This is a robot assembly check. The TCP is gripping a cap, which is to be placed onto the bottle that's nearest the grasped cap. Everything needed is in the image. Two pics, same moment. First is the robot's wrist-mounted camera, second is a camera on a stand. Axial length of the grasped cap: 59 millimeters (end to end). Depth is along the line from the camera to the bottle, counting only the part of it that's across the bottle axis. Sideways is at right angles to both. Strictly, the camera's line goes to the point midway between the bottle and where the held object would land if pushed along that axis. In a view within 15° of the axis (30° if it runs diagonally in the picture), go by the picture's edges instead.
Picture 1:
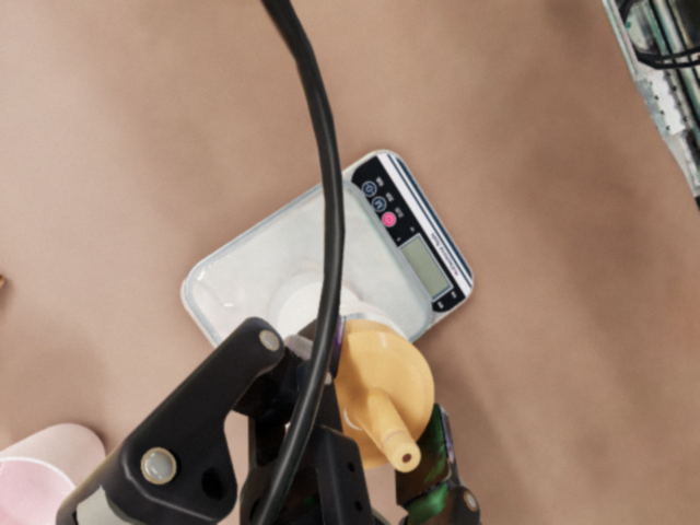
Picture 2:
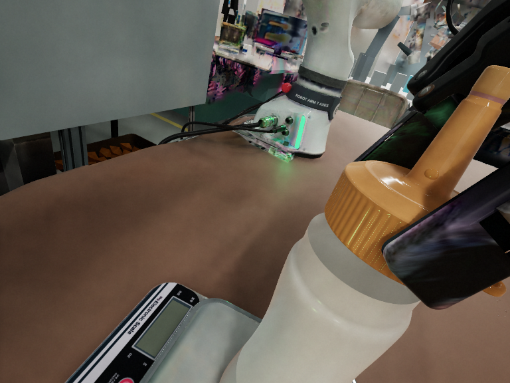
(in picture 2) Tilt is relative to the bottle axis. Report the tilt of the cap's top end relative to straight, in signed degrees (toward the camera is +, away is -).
-5°

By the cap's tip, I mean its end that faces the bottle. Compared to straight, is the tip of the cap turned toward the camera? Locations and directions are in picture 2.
Yes

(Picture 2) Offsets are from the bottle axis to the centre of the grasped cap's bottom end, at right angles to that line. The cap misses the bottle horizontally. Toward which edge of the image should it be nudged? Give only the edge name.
left
